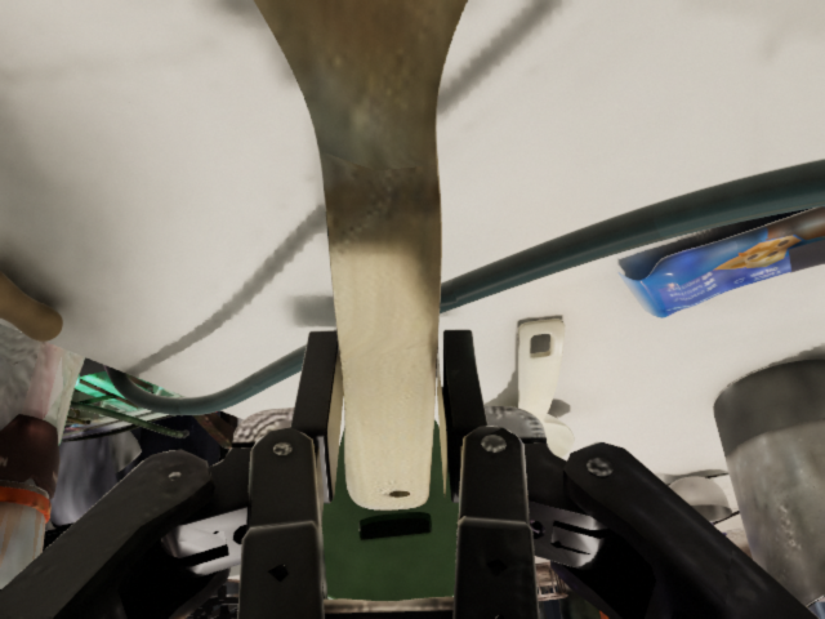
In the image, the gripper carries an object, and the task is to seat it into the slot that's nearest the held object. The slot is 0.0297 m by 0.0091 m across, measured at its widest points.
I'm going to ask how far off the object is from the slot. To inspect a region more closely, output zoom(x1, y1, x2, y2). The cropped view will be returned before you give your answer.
zoom(280, 360, 470, 550)
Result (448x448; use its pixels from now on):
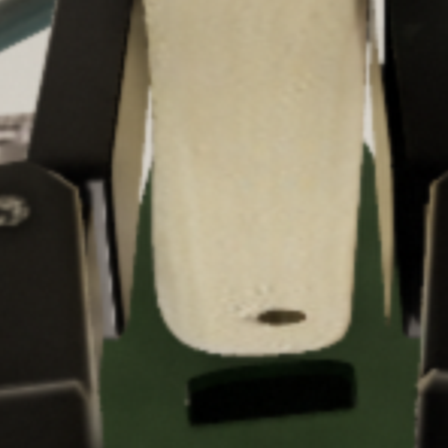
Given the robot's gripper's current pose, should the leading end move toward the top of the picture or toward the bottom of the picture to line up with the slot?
Down
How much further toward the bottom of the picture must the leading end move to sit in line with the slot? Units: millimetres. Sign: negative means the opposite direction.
+2
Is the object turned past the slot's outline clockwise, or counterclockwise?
clockwise
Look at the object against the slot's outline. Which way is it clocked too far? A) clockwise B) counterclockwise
A
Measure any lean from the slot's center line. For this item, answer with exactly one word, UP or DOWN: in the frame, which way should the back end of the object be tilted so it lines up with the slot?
DOWN
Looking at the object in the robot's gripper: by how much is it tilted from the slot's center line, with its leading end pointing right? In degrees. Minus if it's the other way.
+1
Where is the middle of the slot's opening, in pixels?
(271, 389)
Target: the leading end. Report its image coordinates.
(260, 337)
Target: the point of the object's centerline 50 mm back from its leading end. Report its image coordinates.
(253, 213)
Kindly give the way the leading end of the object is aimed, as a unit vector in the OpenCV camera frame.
[-0.01, 0.56, 0.83]
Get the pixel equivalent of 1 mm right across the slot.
5.7
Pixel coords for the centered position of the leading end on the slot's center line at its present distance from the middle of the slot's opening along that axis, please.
(273, 353)
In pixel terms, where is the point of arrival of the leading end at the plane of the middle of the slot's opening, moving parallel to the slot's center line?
(259, 375)
